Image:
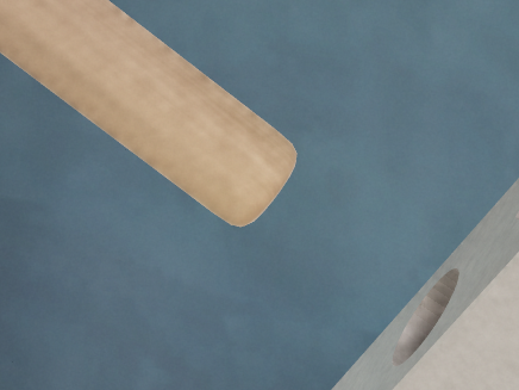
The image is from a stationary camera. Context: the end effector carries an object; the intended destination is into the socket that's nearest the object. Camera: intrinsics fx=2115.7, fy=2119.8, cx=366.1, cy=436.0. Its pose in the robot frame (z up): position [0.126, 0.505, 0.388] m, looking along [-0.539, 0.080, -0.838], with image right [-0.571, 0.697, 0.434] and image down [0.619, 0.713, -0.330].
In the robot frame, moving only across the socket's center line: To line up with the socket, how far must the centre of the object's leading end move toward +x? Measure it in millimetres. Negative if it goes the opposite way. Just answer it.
-1

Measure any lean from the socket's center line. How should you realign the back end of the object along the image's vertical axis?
Tilt it down

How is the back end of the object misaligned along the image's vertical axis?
Tilted up

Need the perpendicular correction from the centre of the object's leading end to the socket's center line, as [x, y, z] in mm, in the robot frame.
[-0.7, -0.2, -6.0]

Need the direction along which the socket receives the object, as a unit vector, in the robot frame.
[-0.26, 0.96, 0.00]

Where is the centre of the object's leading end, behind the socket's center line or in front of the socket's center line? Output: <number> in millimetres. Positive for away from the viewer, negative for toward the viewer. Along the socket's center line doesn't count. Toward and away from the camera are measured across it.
-5

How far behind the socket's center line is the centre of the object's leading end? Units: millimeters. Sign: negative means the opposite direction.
-5

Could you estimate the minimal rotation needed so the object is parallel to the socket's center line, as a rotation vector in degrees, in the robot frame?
[3, 1, 2]

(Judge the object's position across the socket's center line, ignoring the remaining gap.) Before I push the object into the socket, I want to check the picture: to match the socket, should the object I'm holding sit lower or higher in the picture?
lower

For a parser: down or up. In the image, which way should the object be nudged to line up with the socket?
down
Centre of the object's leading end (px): (272, 192)
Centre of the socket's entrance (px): (425, 317)
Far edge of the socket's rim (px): (415, 310)
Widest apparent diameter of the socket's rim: 116 px
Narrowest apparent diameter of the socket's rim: 24 px
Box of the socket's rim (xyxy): [392, 268, 459, 366]
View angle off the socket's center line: 78°
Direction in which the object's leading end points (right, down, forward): [0.78, 0.57, 0.25]

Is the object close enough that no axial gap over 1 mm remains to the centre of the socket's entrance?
No
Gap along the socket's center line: 30 mm
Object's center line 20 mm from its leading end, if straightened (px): (153, 113)
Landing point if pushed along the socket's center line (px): (442, 305)
